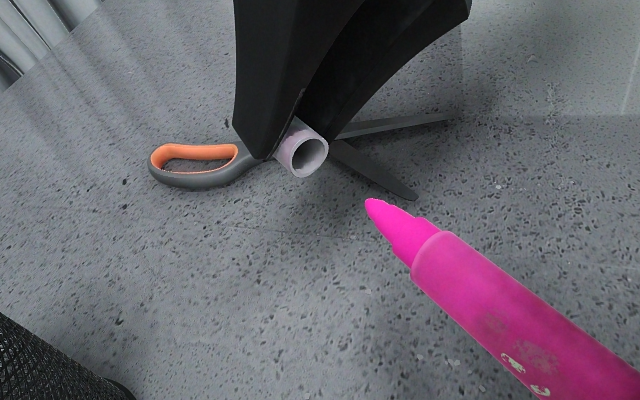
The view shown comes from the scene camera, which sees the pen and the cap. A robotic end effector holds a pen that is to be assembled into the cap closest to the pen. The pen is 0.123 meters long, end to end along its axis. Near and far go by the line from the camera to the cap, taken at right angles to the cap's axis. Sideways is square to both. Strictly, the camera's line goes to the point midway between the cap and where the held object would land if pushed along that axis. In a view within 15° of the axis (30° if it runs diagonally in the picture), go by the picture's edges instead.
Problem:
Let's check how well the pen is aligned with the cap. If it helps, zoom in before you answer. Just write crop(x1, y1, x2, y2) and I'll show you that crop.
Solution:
crop(250, 110, 450, 310)
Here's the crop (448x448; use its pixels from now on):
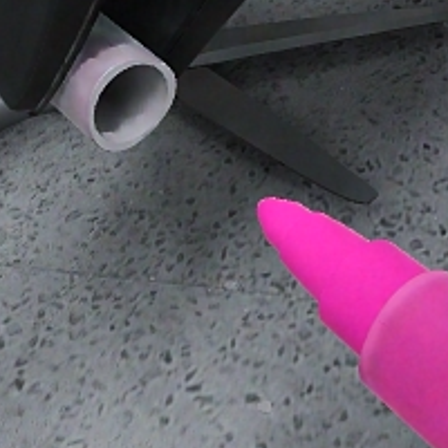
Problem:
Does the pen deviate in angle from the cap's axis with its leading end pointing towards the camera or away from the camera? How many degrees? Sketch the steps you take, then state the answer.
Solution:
Leading end at [261, 204]
20 mm back along its center line: [376, 299]
If it were straight, that would be at [377, 302]
The difference has a component of 2.8 px towards the camera
At about 4.24 px/mm, that's 2.8 / 4.24 = 0.7 mm
Its rear end leans asin(0.7 / 20) = 2° that way, so its leading end points away from the camera
Final answer: 2° away
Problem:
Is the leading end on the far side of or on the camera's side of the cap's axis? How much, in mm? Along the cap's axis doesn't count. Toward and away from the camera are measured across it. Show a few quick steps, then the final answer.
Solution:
Leading end at [261, 204], cap at [131, 104]
Gap along the axis ≈ 30.0 mm
Pushed straight in, it lands at [125, 88]
Its miss has a component of 15.1 px towards the camera
Scale that way ≈ 4.99 px/mm
Offset = 15.1 / 4.99 = 3.0 mm
Final answer: 3.0 mm to the camera's side
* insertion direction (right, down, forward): [-0.57, -0.53, 0.63]
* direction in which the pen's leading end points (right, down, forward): [-0.56, -0.51, 0.66]
